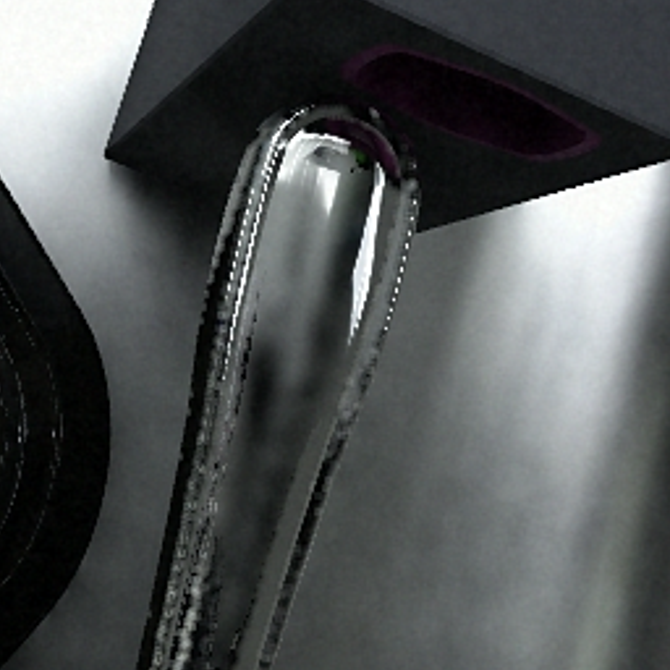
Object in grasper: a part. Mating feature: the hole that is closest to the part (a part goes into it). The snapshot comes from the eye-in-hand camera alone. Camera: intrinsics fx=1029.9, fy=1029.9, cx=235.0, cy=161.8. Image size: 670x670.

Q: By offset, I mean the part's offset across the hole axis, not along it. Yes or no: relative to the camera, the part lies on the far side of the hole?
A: Yes
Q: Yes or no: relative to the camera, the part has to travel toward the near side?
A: Yes
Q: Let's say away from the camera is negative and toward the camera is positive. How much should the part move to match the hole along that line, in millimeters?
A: +5 mm
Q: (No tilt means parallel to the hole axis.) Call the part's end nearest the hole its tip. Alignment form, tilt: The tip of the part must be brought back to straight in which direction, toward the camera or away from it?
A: The tip must be brought back 4° away from the camera.
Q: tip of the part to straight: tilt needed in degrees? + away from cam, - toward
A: +4°
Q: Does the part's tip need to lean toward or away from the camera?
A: It needs to lean away from the camera.
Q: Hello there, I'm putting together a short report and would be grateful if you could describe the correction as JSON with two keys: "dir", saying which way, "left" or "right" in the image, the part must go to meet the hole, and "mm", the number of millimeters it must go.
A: {"dir": "right", "mm": 12}
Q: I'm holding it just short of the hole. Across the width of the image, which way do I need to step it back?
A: To the right.
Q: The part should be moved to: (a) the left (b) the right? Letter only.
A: b
